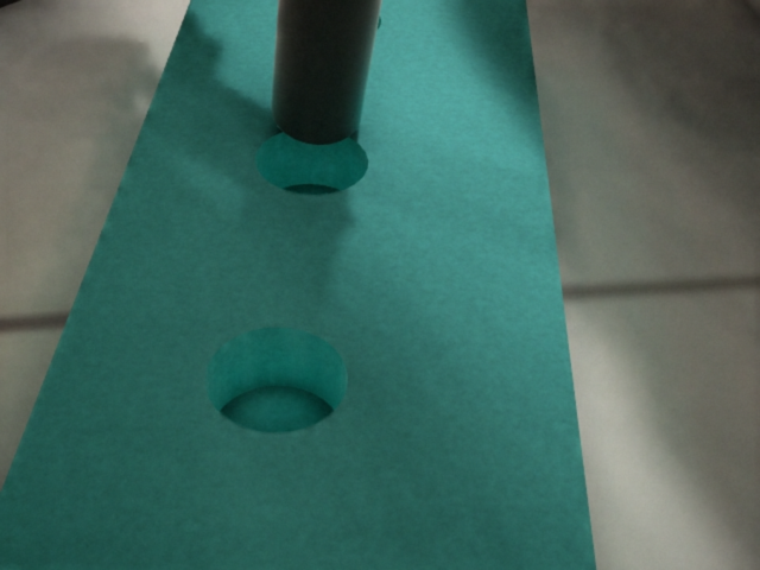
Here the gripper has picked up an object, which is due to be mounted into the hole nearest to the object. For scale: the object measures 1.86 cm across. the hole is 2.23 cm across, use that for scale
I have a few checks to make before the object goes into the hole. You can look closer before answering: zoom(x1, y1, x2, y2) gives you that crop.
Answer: zoom(130, 0, 450, 320)
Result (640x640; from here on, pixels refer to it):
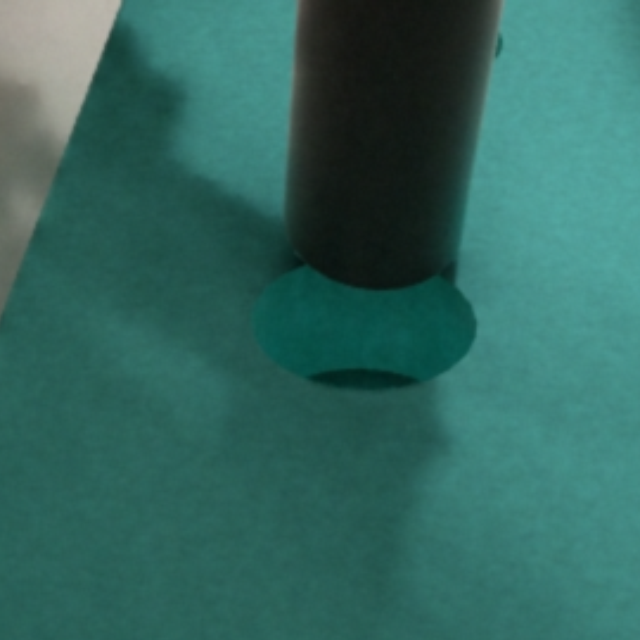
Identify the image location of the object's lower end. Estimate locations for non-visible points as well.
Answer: (373, 222)
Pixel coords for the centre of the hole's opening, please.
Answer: (364, 320)
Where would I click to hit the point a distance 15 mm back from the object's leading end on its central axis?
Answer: (386, 116)
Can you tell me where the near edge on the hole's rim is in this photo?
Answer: (362, 390)
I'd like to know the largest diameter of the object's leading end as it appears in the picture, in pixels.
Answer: 182
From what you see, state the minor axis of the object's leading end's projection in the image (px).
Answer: 134
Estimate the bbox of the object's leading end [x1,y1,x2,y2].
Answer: [281, 156, 463, 292]
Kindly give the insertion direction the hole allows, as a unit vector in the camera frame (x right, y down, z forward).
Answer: [-0.06, 0.74, 0.67]
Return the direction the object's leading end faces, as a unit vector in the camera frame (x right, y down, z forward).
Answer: [-0.14, 0.55, 0.83]
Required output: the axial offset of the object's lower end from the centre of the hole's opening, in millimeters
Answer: 2.7
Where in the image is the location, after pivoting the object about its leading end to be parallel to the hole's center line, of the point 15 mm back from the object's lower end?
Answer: (376, 92)
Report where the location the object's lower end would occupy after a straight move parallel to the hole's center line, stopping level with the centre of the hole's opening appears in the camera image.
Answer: (372, 244)
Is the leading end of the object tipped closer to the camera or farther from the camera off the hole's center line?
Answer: farther
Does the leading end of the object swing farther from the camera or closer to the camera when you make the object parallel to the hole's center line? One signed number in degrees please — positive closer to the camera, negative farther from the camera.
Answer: 14.0
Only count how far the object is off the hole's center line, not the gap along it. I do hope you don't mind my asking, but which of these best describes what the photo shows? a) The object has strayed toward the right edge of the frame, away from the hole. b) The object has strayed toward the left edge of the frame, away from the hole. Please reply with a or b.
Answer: a
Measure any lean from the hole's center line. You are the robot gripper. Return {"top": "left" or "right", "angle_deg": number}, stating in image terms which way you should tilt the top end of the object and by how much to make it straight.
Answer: {"top": "left", "angle_deg": 3.7}
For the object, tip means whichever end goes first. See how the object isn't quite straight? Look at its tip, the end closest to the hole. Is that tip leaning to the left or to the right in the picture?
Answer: Left
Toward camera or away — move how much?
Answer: 13.5 mm toward the camera.
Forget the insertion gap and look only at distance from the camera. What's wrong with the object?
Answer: Too far from the camera.
